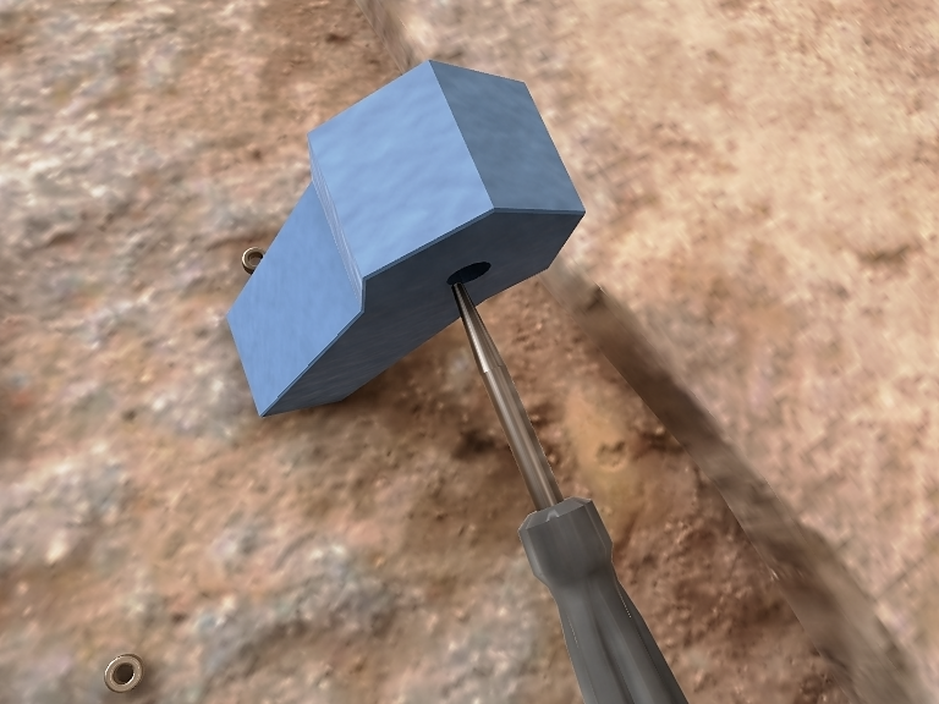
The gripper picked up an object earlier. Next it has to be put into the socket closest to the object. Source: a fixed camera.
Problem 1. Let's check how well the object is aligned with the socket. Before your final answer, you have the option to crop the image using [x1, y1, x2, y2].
[370, 220, 580, 430]
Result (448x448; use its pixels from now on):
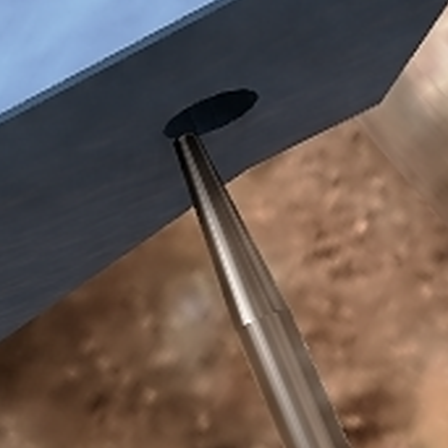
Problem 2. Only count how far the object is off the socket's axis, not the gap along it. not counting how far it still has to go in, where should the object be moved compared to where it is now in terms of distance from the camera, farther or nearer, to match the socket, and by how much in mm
nearer, 1.4 mm
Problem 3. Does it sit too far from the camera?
Yes.
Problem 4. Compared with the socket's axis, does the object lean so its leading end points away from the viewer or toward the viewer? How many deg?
Toward, 0.9°
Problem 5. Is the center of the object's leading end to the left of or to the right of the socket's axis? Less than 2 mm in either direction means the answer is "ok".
Left
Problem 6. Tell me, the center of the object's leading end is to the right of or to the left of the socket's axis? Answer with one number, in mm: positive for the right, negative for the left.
-3.4
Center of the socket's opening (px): x=210, y=114
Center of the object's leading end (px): x=184, y=136
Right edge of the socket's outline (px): x=258, y=94
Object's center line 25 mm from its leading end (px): x=279, y=359
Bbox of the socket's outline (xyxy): [163, 89, 257, 139]
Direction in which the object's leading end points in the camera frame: [-0.38, -0.90, 0.20]
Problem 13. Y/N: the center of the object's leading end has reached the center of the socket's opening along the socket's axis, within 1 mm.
Yes
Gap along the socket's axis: 0.6 mm
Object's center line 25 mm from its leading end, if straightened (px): x=277, y=360
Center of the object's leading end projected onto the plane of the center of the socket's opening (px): x=182, y=131
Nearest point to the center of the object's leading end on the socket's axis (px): x=213, y=119
